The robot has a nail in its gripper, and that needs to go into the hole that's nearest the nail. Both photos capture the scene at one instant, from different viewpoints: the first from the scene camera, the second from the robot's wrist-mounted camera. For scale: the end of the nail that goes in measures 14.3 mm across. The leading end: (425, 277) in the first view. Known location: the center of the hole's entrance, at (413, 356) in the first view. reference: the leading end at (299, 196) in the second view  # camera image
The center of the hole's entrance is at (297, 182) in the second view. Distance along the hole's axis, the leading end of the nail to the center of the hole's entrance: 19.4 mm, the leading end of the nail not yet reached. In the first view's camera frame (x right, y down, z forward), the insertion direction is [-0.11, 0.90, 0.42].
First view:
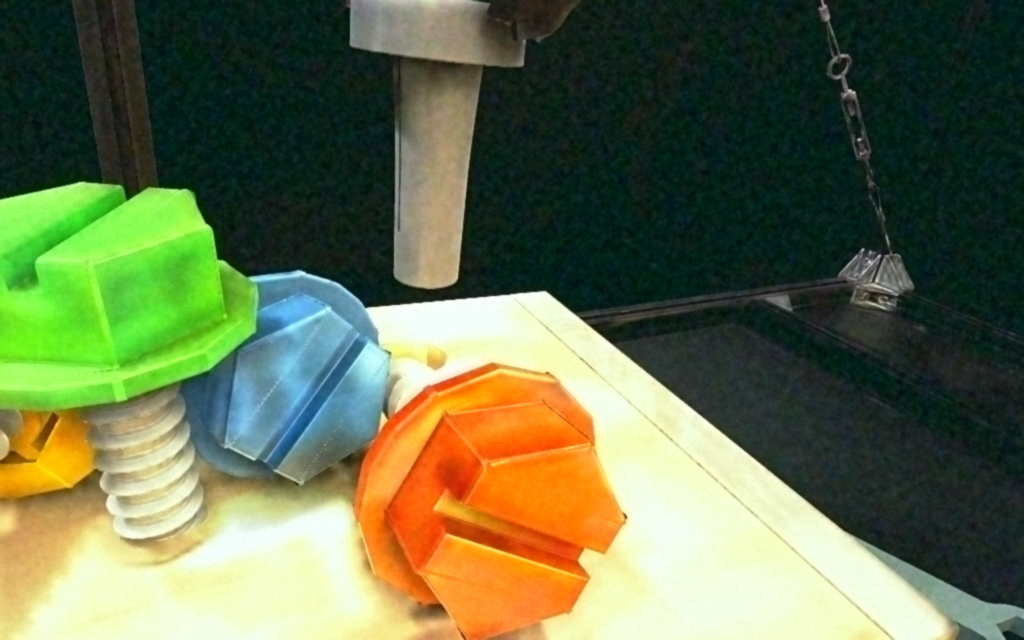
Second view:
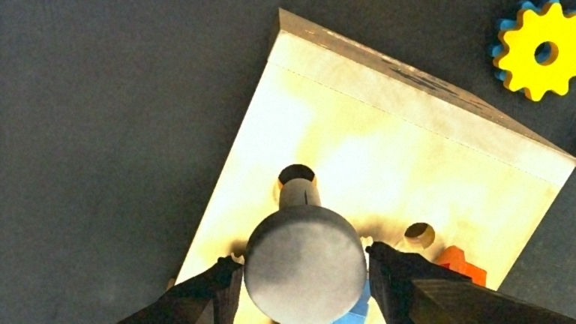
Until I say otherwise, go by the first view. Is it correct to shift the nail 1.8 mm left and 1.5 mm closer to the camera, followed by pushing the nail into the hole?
Yes. It's already straight, so go ahead.
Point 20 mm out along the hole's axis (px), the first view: (417, 276)
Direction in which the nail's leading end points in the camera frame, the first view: [-0.11, 0.90, 0.42]
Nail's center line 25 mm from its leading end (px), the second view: (301, 227)
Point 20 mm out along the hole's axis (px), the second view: (298, 203)
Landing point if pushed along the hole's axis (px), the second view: (297, 177)
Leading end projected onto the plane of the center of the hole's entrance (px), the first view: (421, 353)

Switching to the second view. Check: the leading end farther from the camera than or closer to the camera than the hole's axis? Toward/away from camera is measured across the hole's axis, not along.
Closer

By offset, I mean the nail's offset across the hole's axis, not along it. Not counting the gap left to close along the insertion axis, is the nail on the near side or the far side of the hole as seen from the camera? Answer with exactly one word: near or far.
near
